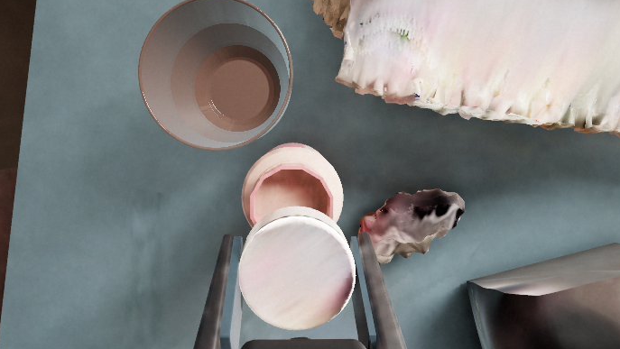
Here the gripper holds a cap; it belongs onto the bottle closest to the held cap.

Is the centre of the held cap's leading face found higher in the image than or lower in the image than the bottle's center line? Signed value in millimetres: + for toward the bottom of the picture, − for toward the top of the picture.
17
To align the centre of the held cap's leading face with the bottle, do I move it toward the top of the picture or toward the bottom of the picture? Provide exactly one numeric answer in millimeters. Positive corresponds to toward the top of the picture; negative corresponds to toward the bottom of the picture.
17
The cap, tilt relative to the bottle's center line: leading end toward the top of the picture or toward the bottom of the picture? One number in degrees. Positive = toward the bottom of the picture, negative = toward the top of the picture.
-4
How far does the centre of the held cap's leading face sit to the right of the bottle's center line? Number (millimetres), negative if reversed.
2
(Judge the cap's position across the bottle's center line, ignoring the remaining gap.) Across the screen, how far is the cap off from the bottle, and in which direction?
2 mm to the right
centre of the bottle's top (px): [291, 207]
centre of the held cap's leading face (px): [296, 256]
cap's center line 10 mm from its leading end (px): [296, 266]
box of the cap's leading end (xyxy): [243, 205, 348, 306]
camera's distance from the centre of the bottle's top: 18.2 cm
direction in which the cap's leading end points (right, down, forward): [0.00, -0.13, 0.99]
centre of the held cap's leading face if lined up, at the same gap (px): [291, 212]
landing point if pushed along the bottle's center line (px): [296, 249]
